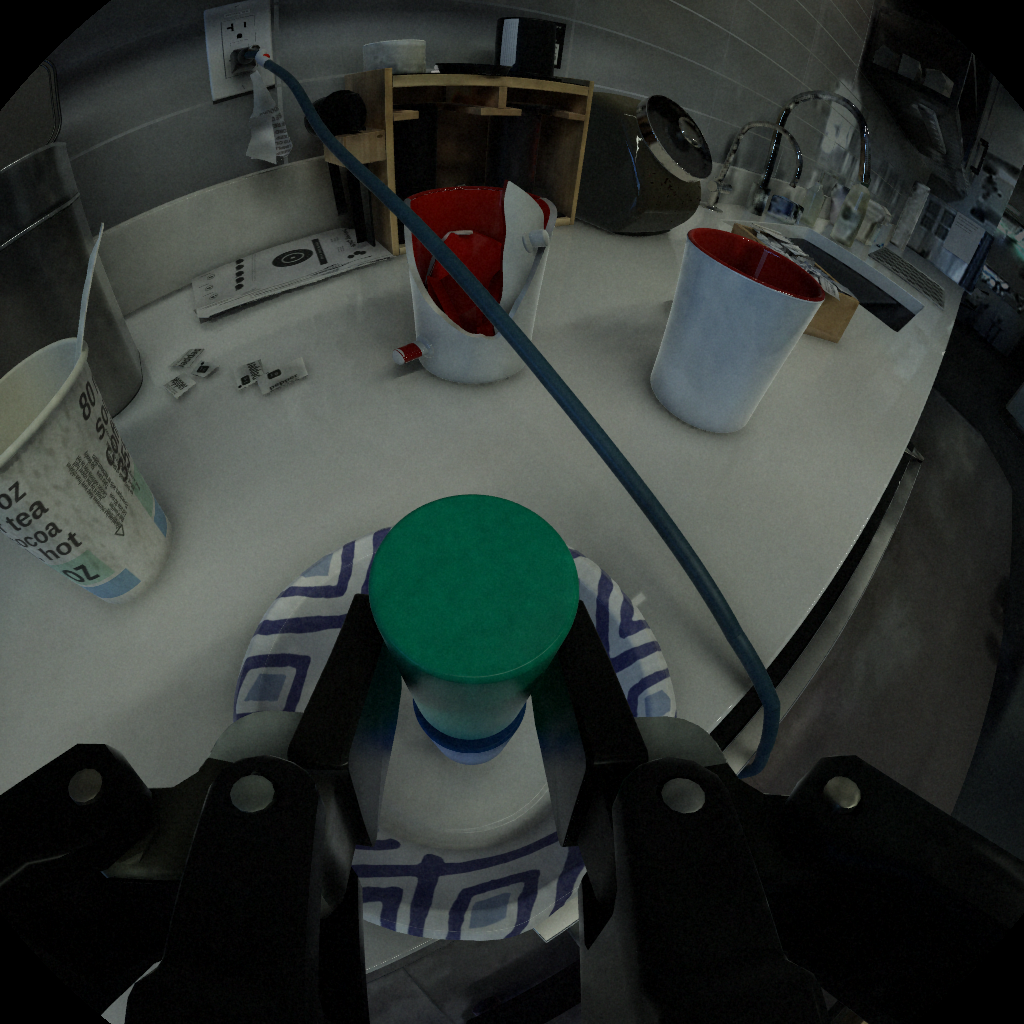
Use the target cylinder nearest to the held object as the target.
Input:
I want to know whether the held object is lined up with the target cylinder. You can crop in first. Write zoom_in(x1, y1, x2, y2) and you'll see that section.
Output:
zoom_in(330, 500, 640, 810)
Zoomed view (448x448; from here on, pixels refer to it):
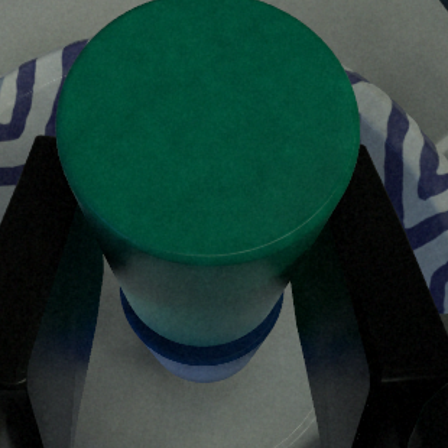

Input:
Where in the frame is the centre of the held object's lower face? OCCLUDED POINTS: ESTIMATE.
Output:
[201, 268]

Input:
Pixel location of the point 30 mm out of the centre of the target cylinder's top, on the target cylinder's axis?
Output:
[200, 238]

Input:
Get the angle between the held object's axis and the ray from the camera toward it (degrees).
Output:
13.5

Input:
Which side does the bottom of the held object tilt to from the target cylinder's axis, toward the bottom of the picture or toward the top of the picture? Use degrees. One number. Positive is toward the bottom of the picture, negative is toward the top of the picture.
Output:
0.0

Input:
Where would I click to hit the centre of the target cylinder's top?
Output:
[201, 284]

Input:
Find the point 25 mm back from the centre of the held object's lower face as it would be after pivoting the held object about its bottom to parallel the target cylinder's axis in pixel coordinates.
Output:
[200, 227]

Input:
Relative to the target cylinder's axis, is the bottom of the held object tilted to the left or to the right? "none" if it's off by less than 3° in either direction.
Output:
none

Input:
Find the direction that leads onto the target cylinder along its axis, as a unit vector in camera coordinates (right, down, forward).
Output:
[-0.08, 0.58, 0.81]

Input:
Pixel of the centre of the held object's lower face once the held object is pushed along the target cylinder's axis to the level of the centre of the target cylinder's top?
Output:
[201, 270]

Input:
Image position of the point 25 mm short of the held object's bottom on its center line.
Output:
[203, 227]

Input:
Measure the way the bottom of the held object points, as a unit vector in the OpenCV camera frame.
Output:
[-0.10, 0.58, 0.81]

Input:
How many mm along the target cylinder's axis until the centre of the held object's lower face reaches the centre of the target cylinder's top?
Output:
Unclear when looking along the axis: roughly 0 to 8 mm. A side view would help.

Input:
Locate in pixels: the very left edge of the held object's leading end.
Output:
[121, 263]

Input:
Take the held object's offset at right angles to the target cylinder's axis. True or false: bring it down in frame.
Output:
True
